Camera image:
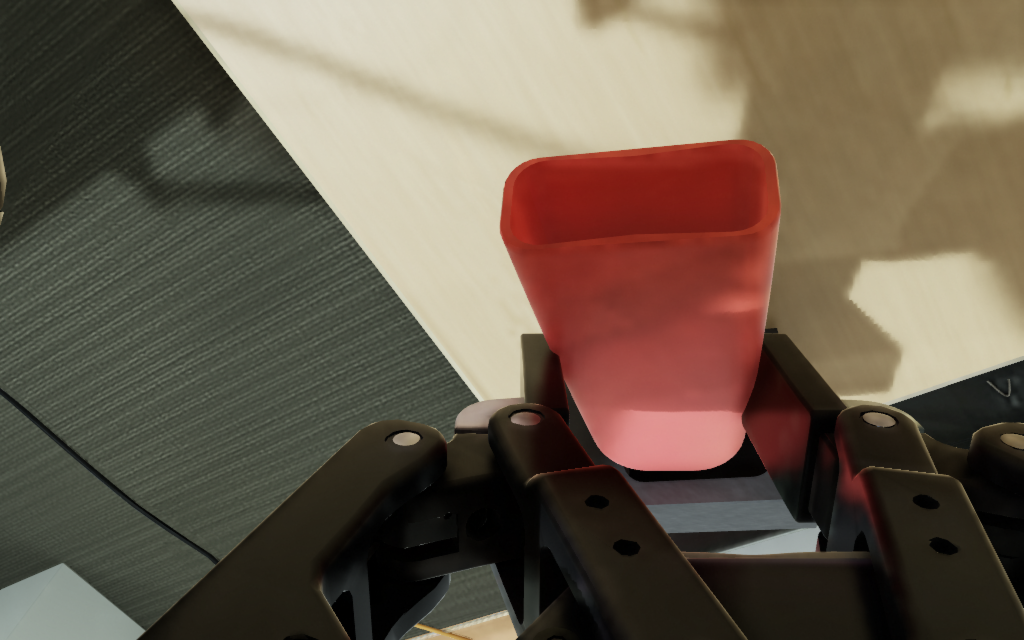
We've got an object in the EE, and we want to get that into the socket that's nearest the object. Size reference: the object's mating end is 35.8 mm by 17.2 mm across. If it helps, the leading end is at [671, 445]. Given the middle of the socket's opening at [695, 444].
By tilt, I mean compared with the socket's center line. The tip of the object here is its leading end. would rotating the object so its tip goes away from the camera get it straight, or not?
no
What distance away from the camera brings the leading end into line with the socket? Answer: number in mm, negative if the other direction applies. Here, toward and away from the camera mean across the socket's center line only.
+0.1
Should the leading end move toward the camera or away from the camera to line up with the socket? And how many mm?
Away, 0.1 mm
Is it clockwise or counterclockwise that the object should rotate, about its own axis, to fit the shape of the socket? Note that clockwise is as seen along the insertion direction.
Counterclockwise
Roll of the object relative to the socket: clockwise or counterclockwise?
Clockwise
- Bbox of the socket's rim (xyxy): [622, 407, 772, 481]
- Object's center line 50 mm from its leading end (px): [658, 358]
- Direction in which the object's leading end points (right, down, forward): [0.22, 0.50, 0.84]
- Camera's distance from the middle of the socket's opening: 22.0 cm
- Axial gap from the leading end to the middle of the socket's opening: 1.2 mm
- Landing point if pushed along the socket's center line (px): [671, 447]
